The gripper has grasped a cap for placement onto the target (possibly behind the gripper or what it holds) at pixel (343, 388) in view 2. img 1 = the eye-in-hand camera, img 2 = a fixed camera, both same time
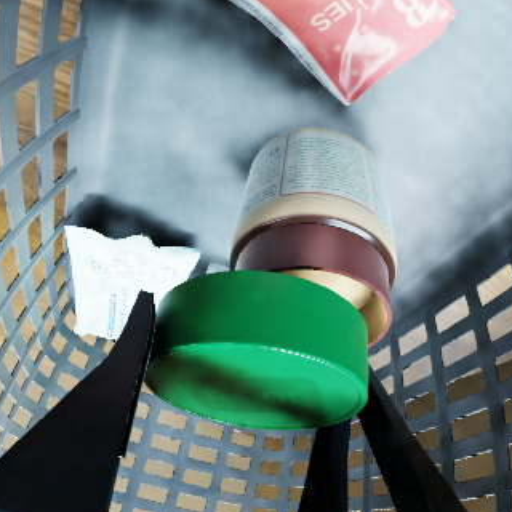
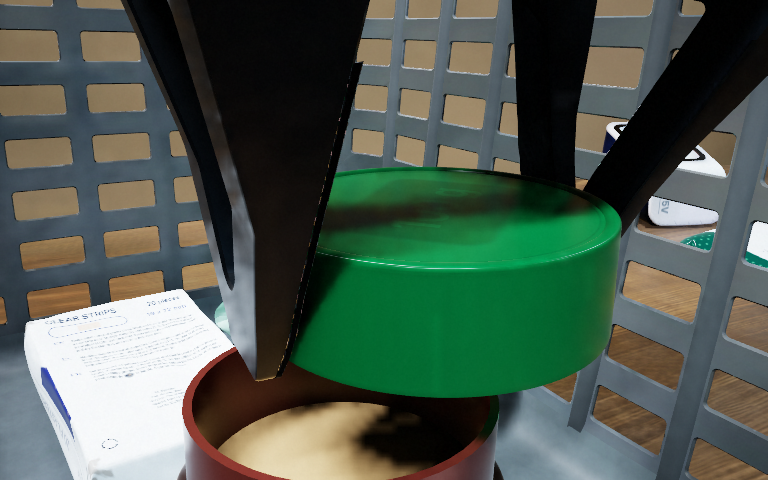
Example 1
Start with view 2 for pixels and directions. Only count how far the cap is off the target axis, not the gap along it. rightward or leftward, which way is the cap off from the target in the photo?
rightward

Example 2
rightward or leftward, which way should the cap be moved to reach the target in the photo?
leftward

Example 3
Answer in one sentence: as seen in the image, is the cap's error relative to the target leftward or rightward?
Its error is rightward.

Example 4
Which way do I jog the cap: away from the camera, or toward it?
toward

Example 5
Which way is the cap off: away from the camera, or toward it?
away
